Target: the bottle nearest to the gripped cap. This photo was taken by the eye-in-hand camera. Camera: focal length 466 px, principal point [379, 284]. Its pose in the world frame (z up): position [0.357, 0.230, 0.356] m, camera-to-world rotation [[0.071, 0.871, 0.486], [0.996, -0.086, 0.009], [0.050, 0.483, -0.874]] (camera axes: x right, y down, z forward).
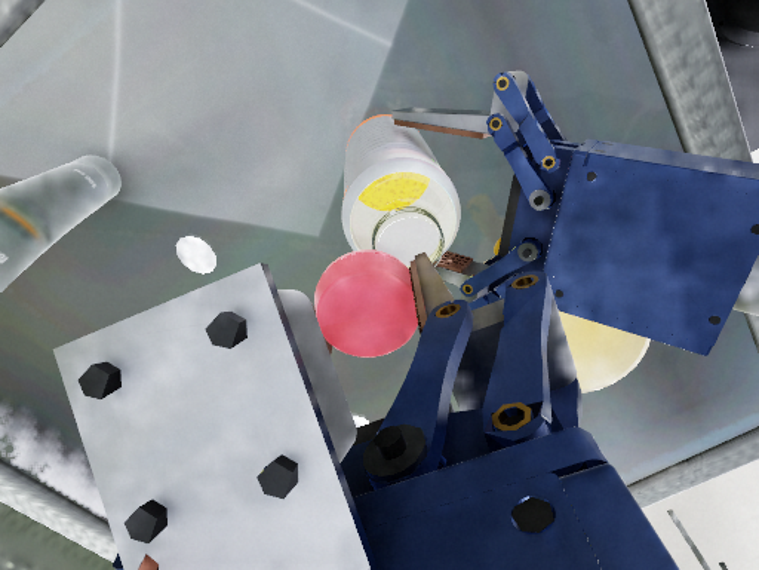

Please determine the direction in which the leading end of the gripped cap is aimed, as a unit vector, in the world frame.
[-0.01, 0.00, -1.00]

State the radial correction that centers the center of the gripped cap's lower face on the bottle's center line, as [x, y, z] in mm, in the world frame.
[-4.8, 19.3, 0.0]

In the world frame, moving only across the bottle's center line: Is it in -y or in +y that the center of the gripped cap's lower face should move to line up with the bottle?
+y

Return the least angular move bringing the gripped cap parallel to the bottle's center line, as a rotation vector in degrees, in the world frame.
[0, 0, 0]

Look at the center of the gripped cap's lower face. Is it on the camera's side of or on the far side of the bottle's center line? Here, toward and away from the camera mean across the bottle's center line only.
far side

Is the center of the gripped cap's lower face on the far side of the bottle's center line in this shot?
yes

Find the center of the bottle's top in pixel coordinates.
[409, 248]

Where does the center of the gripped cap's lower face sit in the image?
[367, 291]

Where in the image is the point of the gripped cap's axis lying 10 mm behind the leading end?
[368, 305]

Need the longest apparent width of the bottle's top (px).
70

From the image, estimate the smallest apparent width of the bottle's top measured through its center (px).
62

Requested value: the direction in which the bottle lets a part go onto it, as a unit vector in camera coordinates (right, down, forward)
[-0.05, -0.48, 0.87]

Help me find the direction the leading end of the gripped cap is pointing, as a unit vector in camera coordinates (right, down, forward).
[-0.05, -0.49, 0.87]

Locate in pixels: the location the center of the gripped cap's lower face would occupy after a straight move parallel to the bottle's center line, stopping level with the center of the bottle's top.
[365, 262]
